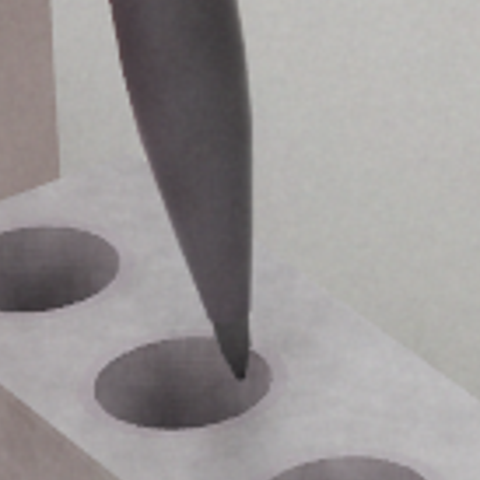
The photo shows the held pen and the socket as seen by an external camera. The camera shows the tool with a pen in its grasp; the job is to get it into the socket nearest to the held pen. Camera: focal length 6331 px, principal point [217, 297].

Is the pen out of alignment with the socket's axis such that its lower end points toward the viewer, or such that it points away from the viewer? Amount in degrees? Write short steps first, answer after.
If it were straight, the pen would be seen about 59° from end-on
It's seen about 61° from end-on
Its upper end leans 61 - 59 = 2° away from the viewer, so its lower end points toward the viewer
=> Toward, 2°
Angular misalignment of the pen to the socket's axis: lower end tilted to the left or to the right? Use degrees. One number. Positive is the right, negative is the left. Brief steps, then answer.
Lower end at [240, 378]
20 mm back along its center line: [194, 110]
If it were straight, that would be at [217, 113]
The difference has a component of 22.0 px to the left
At about 15.45 px/mm, that's 22.0 / 15.45 = 1.4 mm
Its upper end leans asin(1.4 / 20) = 4° that way, so its lower end points to the right
=> 4
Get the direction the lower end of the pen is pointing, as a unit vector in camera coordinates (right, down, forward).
[0.15, 0.87, 0.47]
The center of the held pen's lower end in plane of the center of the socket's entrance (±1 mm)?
Yes
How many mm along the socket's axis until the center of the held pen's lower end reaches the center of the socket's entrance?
0.0 mm
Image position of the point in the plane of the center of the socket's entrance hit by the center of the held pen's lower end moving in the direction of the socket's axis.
[240, 378]
